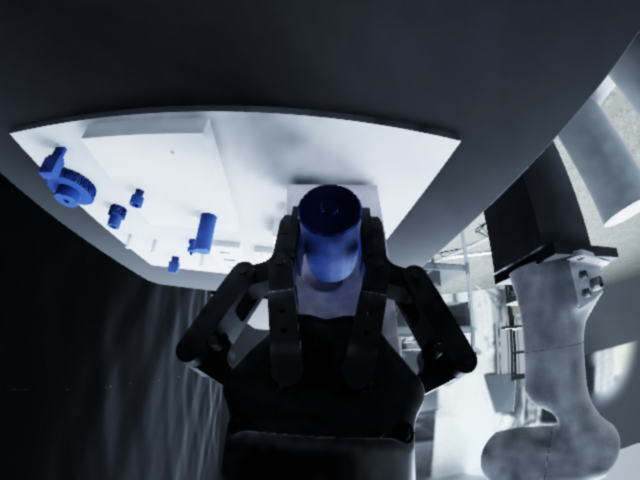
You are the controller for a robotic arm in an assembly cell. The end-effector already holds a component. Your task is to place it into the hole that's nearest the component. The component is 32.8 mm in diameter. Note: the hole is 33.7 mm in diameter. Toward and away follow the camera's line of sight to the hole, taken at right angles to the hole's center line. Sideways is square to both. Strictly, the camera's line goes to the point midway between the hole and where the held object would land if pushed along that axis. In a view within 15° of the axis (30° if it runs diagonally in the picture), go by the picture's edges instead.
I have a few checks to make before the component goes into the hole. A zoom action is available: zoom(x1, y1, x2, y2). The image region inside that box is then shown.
zoom(270, 150, 430, 310)
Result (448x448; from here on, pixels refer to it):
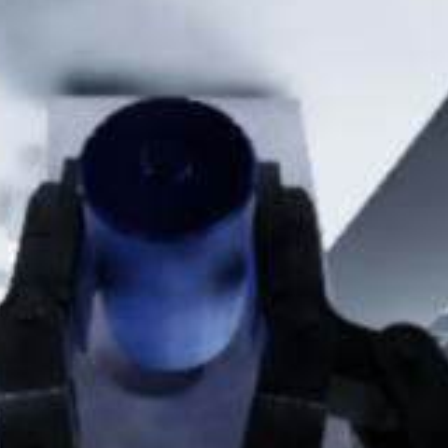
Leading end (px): (172, 309)
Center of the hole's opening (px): (151, 330)
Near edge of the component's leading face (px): (147, 367)
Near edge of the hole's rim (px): (127, 392)
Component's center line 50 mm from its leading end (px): (168, 193)
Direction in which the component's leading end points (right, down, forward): [0.05, 0.50, 0.87]
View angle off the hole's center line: 18 degrees
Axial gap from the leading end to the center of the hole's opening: 0.55 cm
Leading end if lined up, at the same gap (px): (154, 324)
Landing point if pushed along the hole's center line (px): (169, 315)
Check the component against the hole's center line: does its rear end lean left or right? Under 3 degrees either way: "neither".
Left
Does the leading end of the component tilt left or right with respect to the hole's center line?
Right
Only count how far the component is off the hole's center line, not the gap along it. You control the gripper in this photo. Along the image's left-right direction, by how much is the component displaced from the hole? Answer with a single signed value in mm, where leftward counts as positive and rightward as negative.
-2.6 mm
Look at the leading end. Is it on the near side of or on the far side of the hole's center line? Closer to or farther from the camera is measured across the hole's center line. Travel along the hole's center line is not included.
Far side
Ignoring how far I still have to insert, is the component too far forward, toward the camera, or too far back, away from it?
It's too far back.
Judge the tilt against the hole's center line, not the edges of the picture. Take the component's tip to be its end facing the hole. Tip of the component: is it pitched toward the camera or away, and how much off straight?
Toward, 4°
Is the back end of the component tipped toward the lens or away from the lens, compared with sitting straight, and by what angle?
Away from the lens, 4°
